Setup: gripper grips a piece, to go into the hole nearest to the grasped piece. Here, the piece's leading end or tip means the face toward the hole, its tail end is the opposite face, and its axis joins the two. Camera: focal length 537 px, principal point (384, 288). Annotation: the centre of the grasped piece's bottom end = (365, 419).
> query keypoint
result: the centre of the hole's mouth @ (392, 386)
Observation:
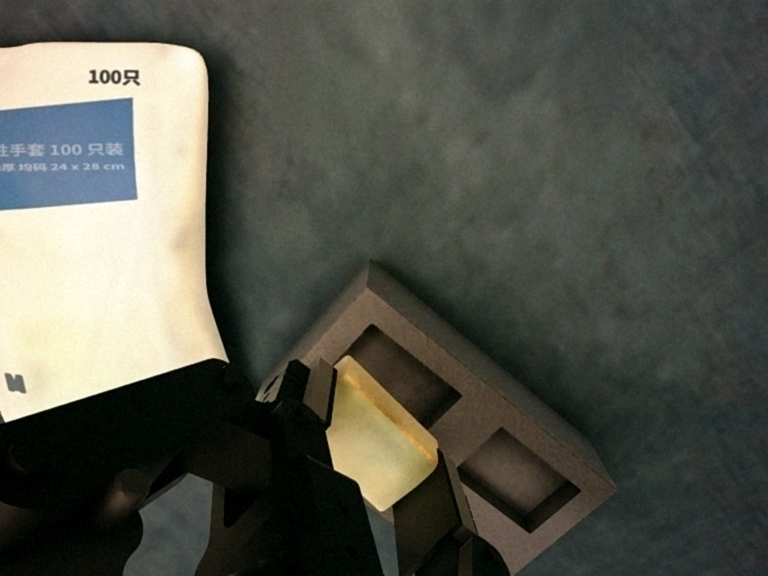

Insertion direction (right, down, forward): [0.02, -0.32, 0.95]
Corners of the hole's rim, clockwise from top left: (371, 322), (463, 395), (412, 445), (321, 376)
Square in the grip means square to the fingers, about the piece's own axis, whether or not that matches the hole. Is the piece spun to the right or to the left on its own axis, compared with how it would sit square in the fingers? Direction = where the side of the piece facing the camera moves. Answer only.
Right
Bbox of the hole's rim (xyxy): [321, 322, 463, 445]
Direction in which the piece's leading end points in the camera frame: [0.02, -0.30, 0.95]
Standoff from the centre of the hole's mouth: 22 mm
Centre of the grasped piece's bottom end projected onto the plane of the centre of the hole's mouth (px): (368, 384)
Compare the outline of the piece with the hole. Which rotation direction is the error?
Clockwise
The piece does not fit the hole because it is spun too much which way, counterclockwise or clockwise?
clockwise
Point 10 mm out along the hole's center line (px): (392, 400)
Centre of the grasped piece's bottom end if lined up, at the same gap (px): (392, 420)
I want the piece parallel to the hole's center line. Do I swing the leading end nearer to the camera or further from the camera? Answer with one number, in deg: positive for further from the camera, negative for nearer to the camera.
-1
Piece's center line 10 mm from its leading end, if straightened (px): (364, 437)
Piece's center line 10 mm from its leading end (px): (364, 436)
